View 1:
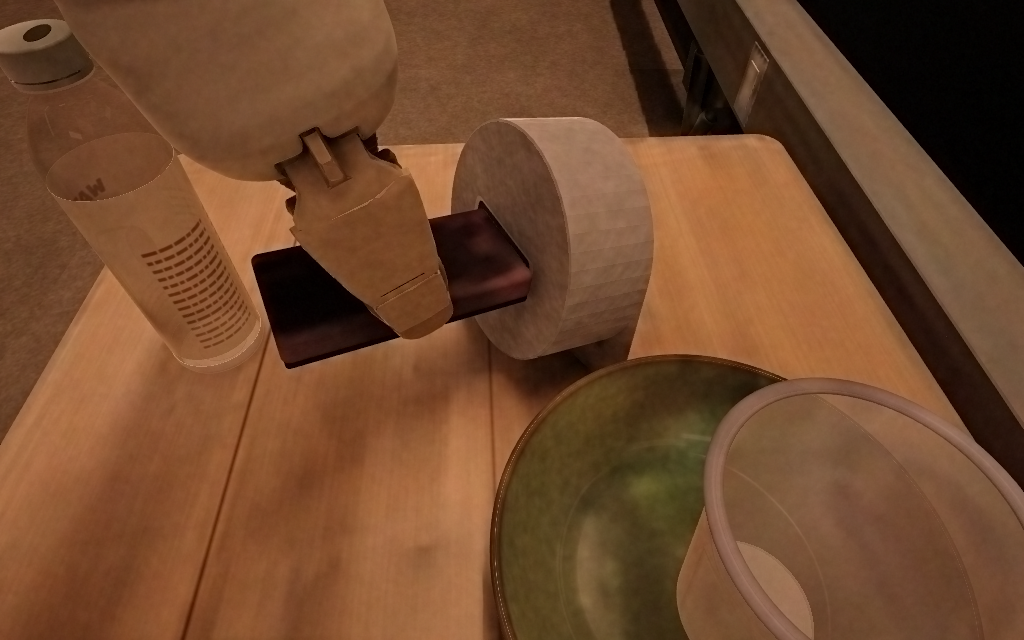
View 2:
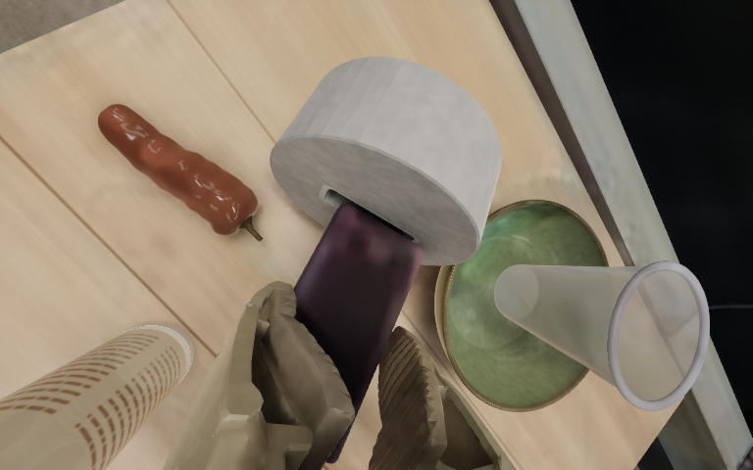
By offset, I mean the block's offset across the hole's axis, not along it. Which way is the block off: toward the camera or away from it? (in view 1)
Toward the camera, 9 mm.
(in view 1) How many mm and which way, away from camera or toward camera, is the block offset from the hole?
9 mm toward the camera.
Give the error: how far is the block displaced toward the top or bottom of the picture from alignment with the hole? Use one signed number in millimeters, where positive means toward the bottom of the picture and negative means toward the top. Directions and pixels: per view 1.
+5 mm
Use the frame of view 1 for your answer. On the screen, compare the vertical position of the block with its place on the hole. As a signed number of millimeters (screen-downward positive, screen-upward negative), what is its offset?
+5 mm
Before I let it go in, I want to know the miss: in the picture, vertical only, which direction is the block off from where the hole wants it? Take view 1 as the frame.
Down
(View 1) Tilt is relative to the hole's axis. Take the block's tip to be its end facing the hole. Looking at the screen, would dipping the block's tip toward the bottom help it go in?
Yes
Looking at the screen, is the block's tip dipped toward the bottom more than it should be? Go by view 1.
No
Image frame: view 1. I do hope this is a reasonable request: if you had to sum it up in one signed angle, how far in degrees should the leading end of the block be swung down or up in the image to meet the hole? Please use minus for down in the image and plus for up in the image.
-5°
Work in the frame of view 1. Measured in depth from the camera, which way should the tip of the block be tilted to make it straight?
Away from the camera
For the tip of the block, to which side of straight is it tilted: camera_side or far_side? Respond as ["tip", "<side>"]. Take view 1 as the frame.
["tip", "camera_side"]
